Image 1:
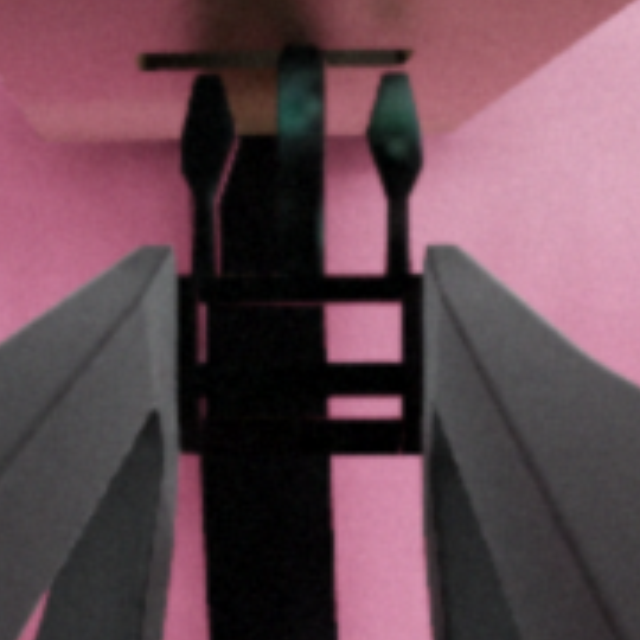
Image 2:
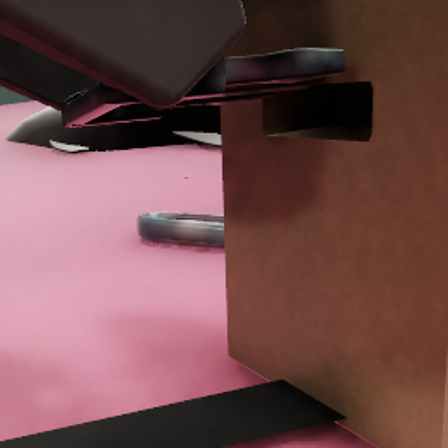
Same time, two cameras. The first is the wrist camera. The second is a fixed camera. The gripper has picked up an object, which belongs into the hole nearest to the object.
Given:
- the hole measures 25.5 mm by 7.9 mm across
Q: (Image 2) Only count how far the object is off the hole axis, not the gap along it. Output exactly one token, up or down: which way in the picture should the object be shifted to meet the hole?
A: down
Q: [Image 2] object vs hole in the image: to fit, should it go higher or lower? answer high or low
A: low
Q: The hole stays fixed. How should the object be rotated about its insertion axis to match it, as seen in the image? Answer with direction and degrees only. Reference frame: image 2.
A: clockwise 9 degrees
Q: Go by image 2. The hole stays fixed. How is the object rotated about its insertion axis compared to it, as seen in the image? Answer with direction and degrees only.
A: counterclockwise 9 degrees
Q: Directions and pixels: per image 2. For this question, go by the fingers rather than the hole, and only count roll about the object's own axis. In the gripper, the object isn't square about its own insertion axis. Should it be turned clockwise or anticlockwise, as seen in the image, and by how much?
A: clockwise, 2°
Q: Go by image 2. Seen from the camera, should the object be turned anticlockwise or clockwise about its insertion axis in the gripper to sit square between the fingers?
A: Clockwise
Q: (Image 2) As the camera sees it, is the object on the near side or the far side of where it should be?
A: the near side
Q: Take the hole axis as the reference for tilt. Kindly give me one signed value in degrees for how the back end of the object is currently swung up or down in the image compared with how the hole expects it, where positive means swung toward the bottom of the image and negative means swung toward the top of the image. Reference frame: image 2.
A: -3°
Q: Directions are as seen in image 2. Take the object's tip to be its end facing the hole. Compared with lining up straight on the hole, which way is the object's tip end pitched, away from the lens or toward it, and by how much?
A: Toward the lens, 2°
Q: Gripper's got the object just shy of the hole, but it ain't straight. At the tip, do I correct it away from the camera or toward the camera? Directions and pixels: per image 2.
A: Away
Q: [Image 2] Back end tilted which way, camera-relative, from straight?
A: Away from the camera.
